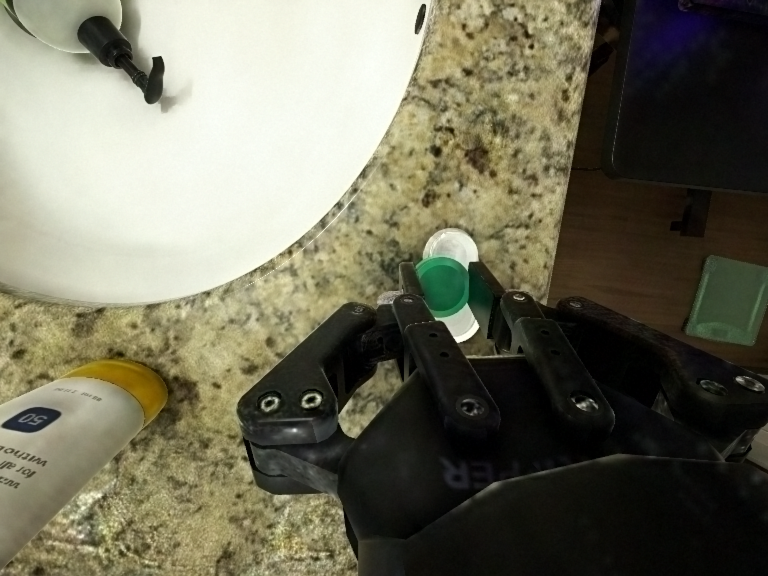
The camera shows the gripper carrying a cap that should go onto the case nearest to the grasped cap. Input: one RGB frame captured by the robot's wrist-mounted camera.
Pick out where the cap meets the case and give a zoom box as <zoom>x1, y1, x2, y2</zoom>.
<zoom>360, 190, 530, 360</zoom>
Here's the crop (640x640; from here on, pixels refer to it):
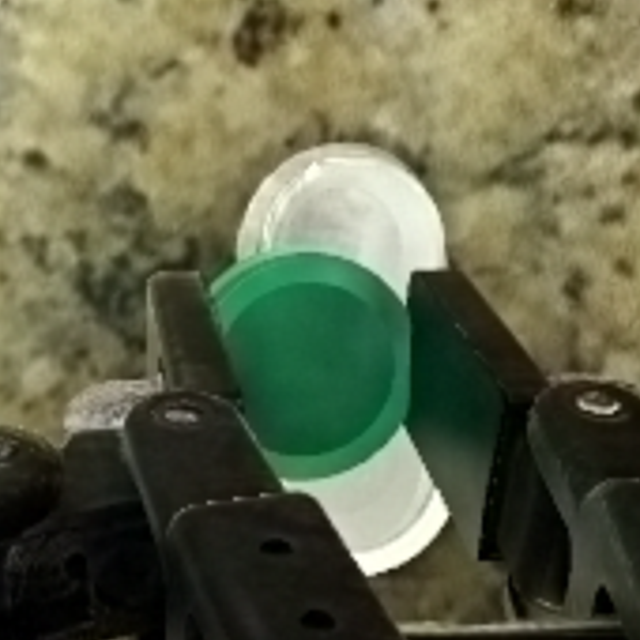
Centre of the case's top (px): (357, 251)

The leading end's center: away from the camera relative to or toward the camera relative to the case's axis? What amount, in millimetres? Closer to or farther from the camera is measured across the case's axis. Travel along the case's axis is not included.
8 mm toward

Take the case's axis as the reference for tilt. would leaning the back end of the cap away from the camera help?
yes
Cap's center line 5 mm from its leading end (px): (299, 364)
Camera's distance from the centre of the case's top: 19.3 cm
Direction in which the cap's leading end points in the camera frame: [-0.04, -0.21, 0.98]
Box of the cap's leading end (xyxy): [181, 245, 403, 463]
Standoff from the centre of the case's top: 9 mm
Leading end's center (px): (292, 356)

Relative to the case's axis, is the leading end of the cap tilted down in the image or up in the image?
Up
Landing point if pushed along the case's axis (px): (273, 347)
